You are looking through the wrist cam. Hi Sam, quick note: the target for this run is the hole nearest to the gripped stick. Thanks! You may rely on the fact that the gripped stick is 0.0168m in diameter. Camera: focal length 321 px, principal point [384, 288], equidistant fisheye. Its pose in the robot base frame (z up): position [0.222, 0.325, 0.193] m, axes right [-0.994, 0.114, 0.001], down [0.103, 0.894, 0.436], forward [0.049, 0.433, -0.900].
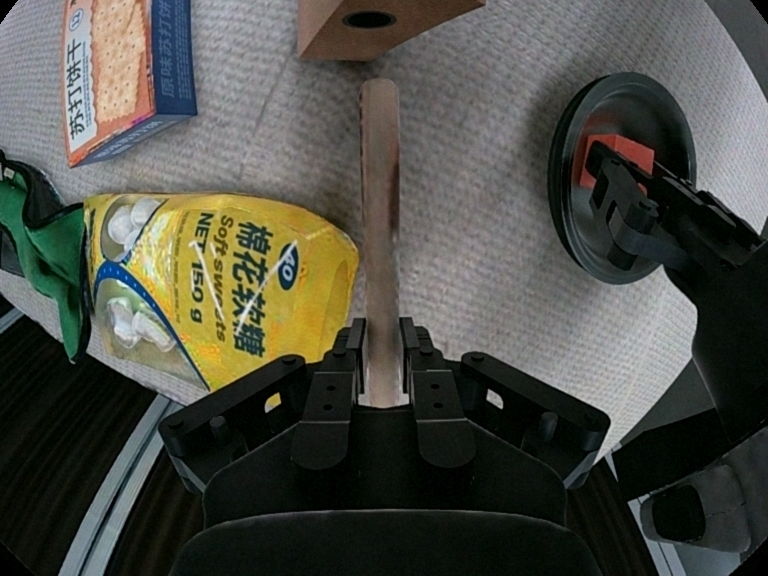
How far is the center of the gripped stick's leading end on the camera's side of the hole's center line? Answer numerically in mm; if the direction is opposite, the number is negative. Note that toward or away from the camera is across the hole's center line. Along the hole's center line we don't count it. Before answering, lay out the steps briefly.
Leading end at [378, 82], hole at [369, 20]
Gap along the axis ≈ 26.4 mm
Pushed straight in, it lands at [378, 26]
Its miss has a component of 6.5 px further from the camera
Scale that way ≈ 0.79 px/mm
Offset = 6.5 / 0.79 = 8.2 mm
Final answer: -8.2
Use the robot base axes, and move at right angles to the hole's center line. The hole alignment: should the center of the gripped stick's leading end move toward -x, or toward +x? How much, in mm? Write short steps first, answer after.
Move to the right ≈ -3.6 mm, along [-0.99, 0.11, -0.03]
Move further from the camera ≈ -8.2 mm, along [0.03, 0.00, -1.00]
x: -3.6 × -0.99 + -8.2 × 0.03 = 3.3 mm
Final answer: 3.3 mm +x
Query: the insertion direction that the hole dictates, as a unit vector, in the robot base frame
[-0.11, -0.99, 0.00]
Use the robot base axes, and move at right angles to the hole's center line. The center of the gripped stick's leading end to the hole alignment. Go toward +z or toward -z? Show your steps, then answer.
Move to the right ≈ -3.6 mm, along [-0.99, 0.11, -0.03]
Move further from the camera ≈ -8.2 mm, along [0.03, 0.00, -1.00]
z: -3.6 × -0.03 + -8.2 × -1.0 = 8.3 mm
Final answer: +z
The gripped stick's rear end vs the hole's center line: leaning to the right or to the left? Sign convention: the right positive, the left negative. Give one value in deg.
0
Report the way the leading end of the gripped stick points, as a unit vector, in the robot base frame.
[-0.10, -0.99, -0.08]
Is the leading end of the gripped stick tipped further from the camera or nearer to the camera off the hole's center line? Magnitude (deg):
5 degrees further
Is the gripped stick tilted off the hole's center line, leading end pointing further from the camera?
Yes
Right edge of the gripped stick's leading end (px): [395, 81]
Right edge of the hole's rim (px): [391, 20]
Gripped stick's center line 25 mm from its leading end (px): [379, 137]
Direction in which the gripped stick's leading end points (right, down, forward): [-0.01, -0.93, -0.36]
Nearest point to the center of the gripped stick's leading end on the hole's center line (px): [369, 78]
